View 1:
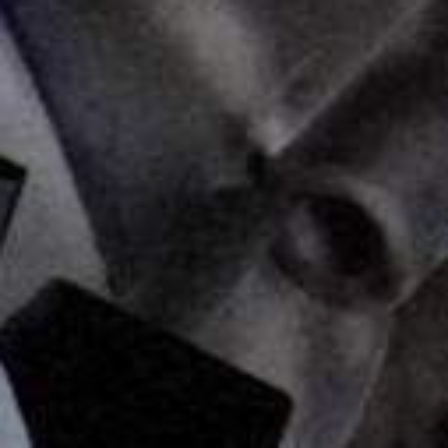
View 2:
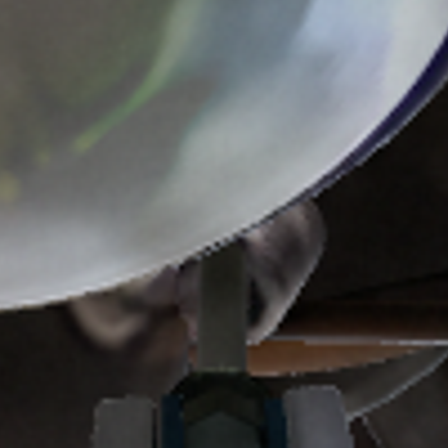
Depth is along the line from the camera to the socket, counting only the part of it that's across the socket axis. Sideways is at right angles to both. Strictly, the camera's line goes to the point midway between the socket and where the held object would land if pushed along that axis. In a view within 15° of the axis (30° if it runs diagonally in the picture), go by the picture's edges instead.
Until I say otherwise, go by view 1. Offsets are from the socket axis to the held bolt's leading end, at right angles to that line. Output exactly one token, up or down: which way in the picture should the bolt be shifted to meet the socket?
down
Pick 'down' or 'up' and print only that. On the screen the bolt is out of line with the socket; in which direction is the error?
up
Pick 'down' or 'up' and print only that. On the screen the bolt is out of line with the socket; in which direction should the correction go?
down
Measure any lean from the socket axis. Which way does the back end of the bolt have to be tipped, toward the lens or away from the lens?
Away from the lens
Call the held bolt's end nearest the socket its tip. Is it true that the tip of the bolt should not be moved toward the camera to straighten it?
No
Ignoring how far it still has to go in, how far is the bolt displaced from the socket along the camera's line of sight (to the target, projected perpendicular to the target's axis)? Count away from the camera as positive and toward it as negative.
+2 mm
